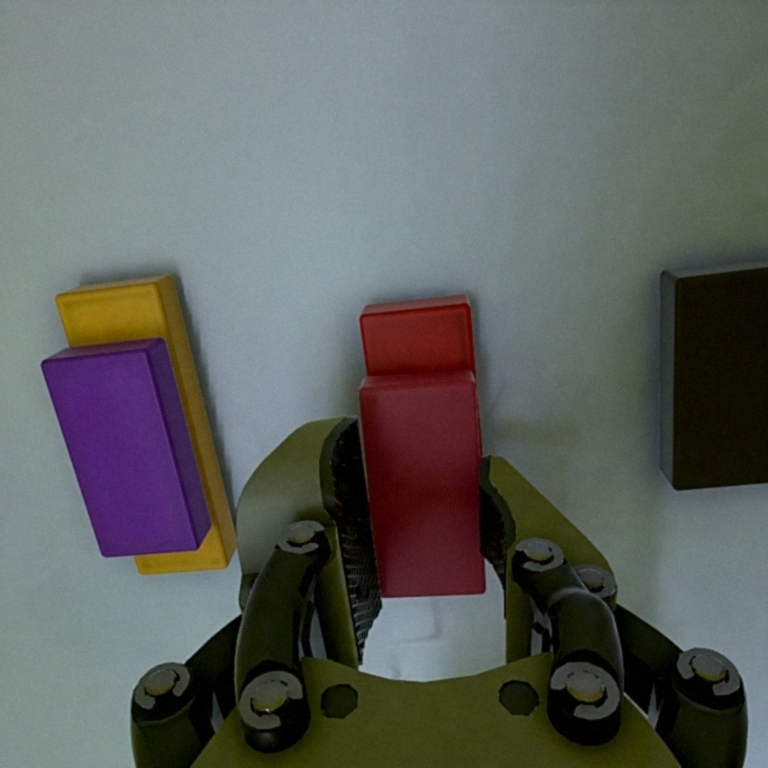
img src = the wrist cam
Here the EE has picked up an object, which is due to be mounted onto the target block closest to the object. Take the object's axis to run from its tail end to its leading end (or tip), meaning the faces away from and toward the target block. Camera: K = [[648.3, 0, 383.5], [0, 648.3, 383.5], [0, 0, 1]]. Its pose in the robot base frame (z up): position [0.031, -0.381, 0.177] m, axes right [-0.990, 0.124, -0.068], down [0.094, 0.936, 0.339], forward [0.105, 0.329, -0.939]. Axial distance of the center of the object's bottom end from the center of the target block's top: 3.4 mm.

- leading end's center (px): (424,476)
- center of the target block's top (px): (425,416)
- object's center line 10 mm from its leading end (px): (424,491)
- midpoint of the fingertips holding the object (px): (423,473)
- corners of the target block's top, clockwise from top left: (356,314), (471,302), (488,508), (385,515)
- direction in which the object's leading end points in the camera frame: [0.06, -0.26, 0.96]
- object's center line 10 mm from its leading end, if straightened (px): (424,494)
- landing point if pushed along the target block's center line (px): (424,470)
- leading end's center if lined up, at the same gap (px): (425,420)
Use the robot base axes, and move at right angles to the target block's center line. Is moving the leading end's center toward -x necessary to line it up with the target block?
yes
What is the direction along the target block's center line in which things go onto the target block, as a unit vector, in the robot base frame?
[0.00, 0.00, -1.00]
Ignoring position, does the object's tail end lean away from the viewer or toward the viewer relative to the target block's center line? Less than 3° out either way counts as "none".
toward
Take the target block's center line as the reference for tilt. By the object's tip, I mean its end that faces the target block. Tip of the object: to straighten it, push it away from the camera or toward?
Toward
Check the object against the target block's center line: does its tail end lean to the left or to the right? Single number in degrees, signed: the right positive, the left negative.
0.2
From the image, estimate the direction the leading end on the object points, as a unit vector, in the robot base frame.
[0.01, 0.08, -1.00]
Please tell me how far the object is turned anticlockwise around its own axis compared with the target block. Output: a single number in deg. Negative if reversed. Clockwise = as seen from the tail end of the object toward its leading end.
-2.0
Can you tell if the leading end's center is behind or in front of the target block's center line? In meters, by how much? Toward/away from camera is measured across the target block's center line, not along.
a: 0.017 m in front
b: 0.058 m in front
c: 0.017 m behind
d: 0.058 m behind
c
